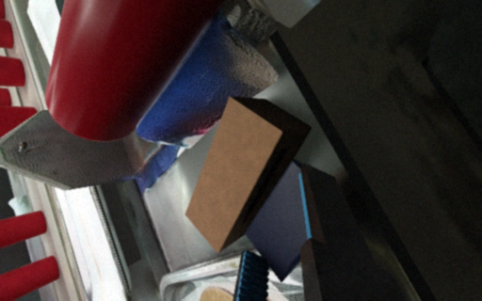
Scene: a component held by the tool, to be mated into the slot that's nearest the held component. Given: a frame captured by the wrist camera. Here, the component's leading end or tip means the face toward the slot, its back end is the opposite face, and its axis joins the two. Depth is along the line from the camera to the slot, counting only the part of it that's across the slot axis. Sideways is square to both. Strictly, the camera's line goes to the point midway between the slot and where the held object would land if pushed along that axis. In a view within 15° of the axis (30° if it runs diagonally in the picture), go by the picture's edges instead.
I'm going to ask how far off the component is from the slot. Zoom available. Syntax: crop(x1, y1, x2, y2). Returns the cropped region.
crop(190, 90, 350, 250)
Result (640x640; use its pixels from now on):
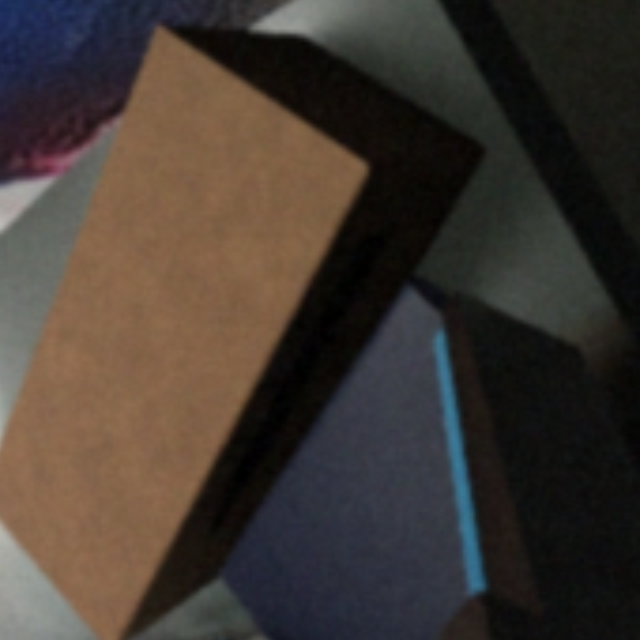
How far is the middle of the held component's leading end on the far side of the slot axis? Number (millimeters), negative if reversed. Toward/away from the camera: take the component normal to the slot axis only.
-8
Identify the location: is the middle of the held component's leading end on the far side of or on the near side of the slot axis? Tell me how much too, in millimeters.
8 mm to the near side
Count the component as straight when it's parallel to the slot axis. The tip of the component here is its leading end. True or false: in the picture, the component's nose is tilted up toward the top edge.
True
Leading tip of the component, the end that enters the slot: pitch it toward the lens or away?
Toward the lens
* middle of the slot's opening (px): (285, 400)
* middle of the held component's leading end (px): (305, 439)
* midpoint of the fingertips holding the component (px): (366, 525)
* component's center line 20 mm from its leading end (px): (398, 543)
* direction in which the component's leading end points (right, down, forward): [-0.59, -0.61, 0.53]
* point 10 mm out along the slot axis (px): (331, 441)
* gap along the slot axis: 9 mm
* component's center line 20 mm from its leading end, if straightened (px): (411, 533)
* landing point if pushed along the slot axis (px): (264, 403)
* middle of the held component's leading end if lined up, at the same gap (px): (325, 435)
